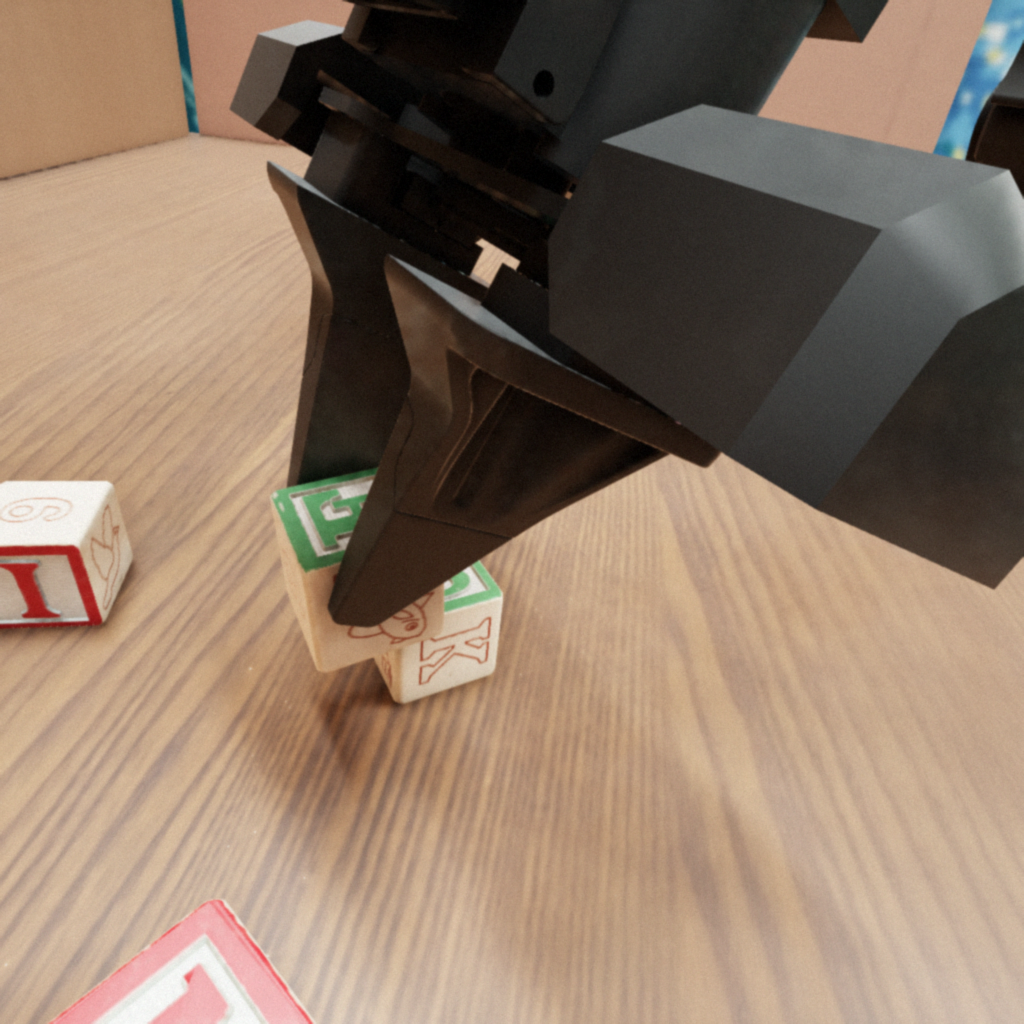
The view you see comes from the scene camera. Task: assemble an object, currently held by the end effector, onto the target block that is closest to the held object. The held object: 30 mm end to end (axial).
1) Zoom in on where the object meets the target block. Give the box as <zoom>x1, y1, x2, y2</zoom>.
<zoom>100, 310, 640, 850</zoom>
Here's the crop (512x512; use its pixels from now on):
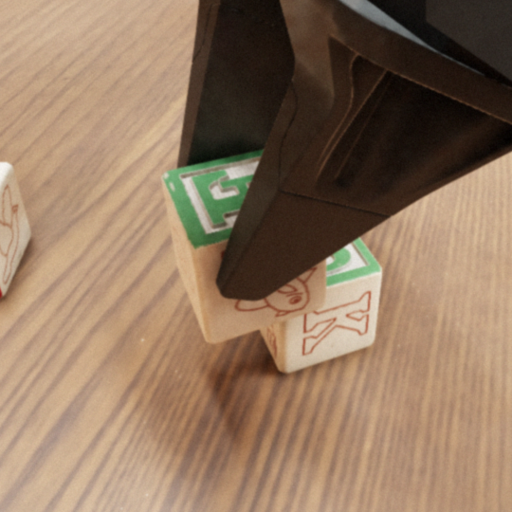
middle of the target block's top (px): (313, 250)
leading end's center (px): (250, 286)
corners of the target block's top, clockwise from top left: (243, 230), (340, 208), (386, 270), (281, 300)
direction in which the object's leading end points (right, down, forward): [-0.05, 0.80, 0.60]
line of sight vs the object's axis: 45.6°
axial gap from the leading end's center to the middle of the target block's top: 2.3 mm
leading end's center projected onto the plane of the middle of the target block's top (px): (250, 292)
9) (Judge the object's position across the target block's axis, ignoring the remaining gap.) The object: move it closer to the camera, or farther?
Farther
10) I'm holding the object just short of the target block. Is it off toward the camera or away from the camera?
It's off toward the camera.
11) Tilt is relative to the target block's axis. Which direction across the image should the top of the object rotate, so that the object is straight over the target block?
Right
